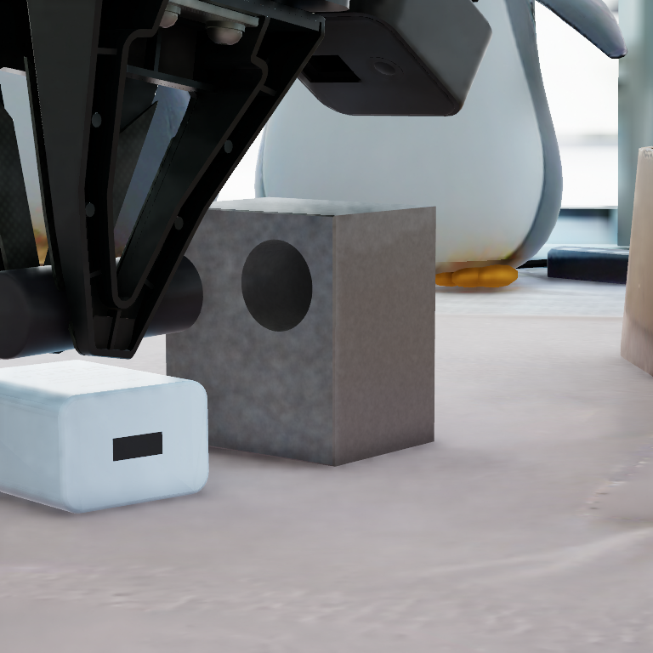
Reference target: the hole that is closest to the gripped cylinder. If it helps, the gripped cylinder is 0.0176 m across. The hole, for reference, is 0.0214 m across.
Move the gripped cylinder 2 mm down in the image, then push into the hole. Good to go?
Yes. It's already straight, so go ahead.
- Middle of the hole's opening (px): (276, 285)
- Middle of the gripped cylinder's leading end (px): (175, 291)
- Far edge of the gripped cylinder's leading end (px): (146, 295)
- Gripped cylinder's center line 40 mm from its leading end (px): (39, 310)
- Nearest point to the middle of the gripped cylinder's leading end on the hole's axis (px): (174, 299)
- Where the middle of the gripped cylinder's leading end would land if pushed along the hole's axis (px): (277, 278)
